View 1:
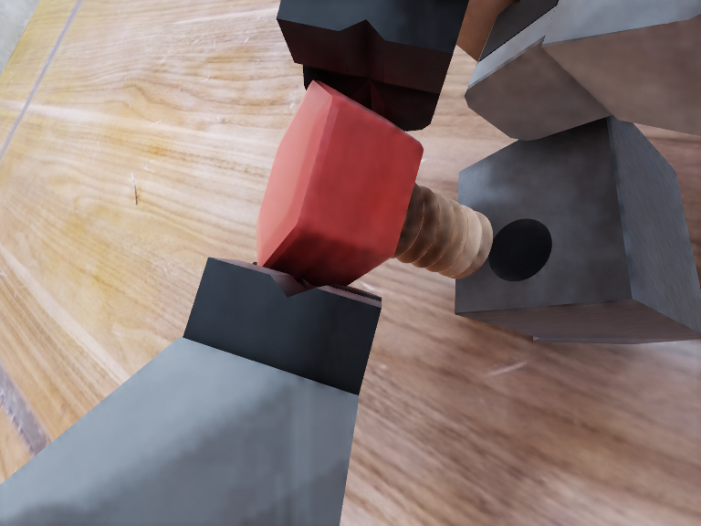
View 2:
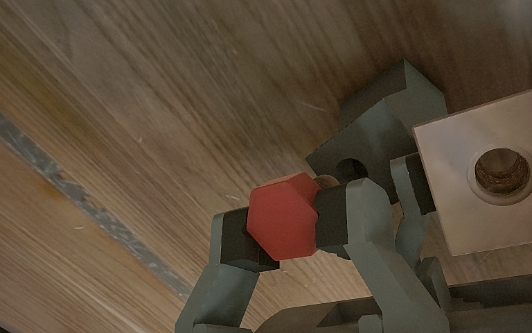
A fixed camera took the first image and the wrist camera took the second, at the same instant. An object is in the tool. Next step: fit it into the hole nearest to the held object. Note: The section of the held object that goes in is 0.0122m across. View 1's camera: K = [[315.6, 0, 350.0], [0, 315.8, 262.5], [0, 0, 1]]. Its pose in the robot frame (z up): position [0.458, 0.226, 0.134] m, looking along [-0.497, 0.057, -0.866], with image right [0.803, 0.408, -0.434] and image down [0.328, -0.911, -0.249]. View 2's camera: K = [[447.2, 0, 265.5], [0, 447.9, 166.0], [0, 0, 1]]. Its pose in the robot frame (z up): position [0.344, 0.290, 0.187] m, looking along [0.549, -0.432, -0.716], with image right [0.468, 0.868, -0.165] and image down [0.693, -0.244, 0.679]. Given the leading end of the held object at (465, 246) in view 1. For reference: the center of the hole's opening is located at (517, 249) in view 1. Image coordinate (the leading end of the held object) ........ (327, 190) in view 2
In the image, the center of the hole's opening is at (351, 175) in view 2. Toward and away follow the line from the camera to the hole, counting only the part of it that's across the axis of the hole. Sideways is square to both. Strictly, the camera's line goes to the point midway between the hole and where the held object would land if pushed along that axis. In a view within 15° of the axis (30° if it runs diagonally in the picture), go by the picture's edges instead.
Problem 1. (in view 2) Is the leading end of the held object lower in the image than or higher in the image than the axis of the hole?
Lower

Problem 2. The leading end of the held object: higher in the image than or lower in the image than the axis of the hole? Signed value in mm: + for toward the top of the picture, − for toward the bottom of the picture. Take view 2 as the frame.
-2.2

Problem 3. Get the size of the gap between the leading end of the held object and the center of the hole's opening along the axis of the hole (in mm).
14.8

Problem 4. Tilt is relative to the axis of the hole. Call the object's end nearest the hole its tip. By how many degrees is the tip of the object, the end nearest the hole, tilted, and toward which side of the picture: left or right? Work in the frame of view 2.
2° to the right

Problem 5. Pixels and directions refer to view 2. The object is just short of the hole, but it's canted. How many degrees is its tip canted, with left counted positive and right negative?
-2°

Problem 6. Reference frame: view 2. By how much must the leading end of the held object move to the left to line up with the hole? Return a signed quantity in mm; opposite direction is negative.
-3.2

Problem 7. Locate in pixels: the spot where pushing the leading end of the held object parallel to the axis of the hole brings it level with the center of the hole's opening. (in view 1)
(516, 268)

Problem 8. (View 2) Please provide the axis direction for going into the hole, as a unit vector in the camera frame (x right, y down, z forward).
[0.50, -0.23, 0.84]

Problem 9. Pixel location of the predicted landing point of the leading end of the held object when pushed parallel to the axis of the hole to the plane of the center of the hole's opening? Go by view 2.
(342, 179)

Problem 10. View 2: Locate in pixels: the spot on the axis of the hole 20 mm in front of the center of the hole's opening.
(330, 190)

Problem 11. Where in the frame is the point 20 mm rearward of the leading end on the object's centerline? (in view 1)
(372, 209)

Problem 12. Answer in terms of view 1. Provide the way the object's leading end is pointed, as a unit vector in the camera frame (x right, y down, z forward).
[0.85, 0.25, 0.46]

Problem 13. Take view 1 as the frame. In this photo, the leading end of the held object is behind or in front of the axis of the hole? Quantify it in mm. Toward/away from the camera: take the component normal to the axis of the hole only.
1.9 mm in front

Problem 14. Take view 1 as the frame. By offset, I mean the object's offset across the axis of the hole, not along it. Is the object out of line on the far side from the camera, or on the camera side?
On the camera side, 1.9 mm.
